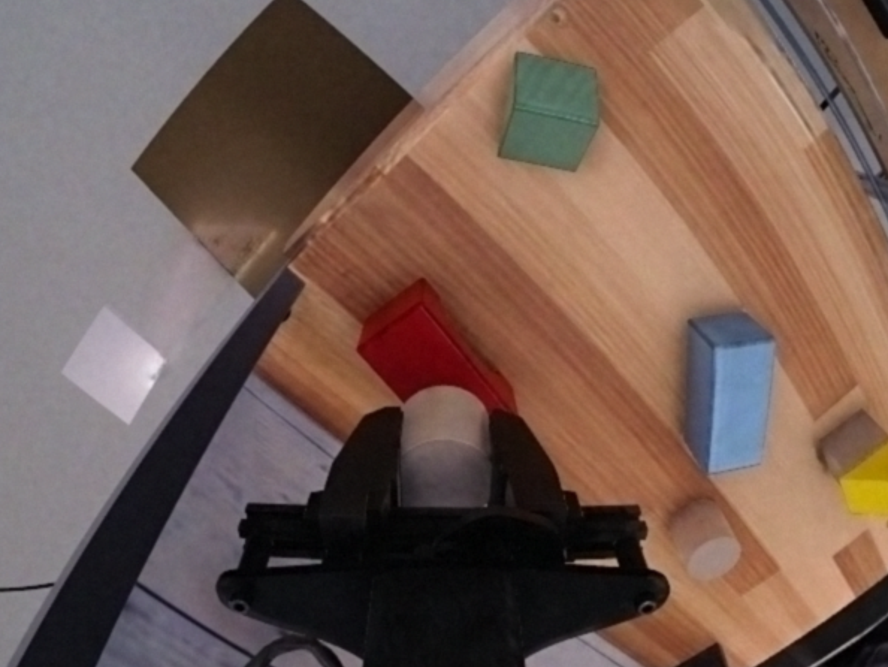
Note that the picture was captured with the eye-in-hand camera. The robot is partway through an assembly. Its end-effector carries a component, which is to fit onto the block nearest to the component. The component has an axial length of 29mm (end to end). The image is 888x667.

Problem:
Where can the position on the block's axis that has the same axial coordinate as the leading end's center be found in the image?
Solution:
[441, 431]

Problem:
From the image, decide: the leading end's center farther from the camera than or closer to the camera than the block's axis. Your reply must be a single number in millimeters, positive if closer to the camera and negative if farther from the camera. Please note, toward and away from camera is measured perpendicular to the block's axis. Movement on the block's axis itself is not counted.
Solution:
+2

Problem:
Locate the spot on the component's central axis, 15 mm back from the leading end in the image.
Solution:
[443, 452]

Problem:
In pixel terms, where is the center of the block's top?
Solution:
[441, 389]

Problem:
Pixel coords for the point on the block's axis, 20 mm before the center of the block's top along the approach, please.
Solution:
[441, 418]

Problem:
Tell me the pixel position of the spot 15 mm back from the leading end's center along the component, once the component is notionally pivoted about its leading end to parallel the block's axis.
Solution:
[444, 452]

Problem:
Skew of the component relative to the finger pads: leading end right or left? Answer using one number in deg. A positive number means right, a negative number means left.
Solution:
0

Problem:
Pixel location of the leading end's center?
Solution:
[443, 425]

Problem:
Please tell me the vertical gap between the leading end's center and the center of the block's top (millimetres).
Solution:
28

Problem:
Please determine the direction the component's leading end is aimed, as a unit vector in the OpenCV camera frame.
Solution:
[0.02, -0.51, 0.86]

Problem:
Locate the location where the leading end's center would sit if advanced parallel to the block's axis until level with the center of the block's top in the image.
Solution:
[443, 383]
